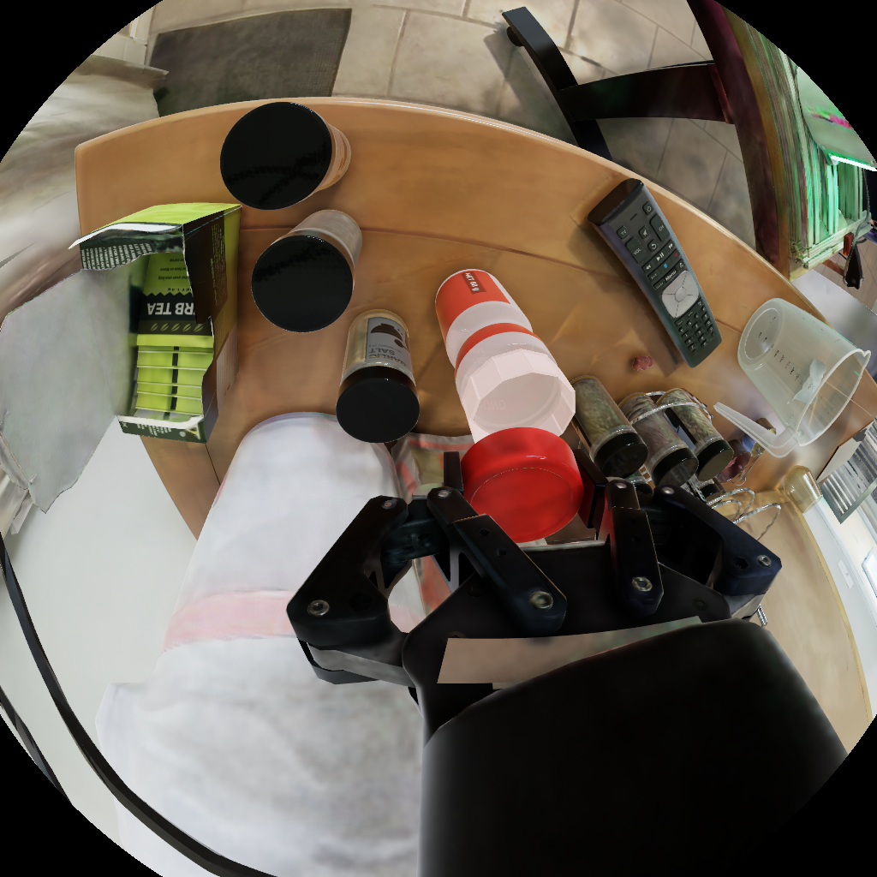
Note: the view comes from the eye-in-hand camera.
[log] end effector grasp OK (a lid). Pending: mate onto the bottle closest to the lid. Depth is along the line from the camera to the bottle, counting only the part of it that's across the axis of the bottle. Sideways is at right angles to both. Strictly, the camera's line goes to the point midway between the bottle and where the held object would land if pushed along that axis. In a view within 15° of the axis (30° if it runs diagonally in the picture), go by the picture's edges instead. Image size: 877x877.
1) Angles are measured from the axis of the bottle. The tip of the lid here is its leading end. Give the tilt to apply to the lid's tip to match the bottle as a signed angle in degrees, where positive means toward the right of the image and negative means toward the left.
-6.6°
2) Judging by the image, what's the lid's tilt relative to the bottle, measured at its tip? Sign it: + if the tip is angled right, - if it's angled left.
6.6°
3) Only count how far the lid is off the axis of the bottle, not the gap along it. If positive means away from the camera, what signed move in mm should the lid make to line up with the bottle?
-23 mm
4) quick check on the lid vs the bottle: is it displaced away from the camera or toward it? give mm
away from the camera, 23 mm
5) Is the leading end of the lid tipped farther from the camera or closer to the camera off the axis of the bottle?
farther
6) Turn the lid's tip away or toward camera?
toward
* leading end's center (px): (517, 475)
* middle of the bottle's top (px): (524, 417)
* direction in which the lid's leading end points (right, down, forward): [0.05, -0.60, 0.80]
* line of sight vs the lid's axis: 43.5°
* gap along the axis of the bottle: 10 mm
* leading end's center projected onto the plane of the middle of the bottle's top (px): (511, 460)
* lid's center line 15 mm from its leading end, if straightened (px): (526, 501)
